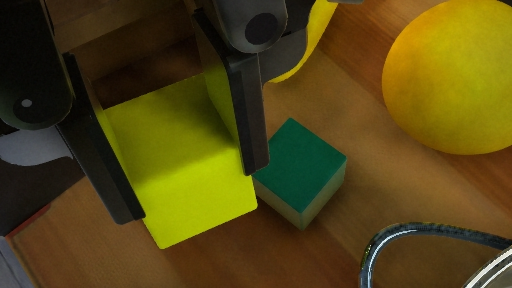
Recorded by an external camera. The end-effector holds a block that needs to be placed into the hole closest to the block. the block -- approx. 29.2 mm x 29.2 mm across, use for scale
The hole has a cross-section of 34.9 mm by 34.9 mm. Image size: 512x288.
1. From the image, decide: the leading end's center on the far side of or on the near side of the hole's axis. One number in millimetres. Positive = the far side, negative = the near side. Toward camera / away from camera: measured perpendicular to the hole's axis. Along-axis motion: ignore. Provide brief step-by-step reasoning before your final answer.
Leading end at (167, 125), hole at (146, 68)
Gap along the axis ≈ 6.6 mm
Pushed straight in, it lands at (159, 107)
Its miss has a component of 41.0 px to the far side
Scale that way ≈ 2.12 px/mm
Offset = 41.0 / 2.12 = 19.3 mm
Answer: +19.3
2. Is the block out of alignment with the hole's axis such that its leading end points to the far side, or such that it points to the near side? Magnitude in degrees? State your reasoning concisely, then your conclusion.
Leading end at (167, 125)
20 mm back along its center line: (188, 175)
If it were straight, that would be at (194, 182)
The difference has a component of 7.0 px to the near side
At about 1.52 px/mm, that's 7.0 / 1.52 = 4.6 mm
Its back end leans asin(4.6 / 20) = 13° that way, so its leading end points to the far side
Answer: 13 deg to the far side
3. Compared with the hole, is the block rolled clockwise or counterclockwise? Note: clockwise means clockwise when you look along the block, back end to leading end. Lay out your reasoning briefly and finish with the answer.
Across its leading end, its midline runs from (118, 144) to (214, 106)
Matched to the hole, that would run from (120, 146) to (213, 103)
So it's rolled about 5° clockwise
Answer: Clockwise
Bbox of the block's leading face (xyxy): [100, 70, 222, 173]
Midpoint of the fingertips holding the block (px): (183, 163)
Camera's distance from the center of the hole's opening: 13.1 cm
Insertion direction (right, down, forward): [-0.44, -0.80, 0.41]
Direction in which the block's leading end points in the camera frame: [-0.39, -0.69, 0.61]
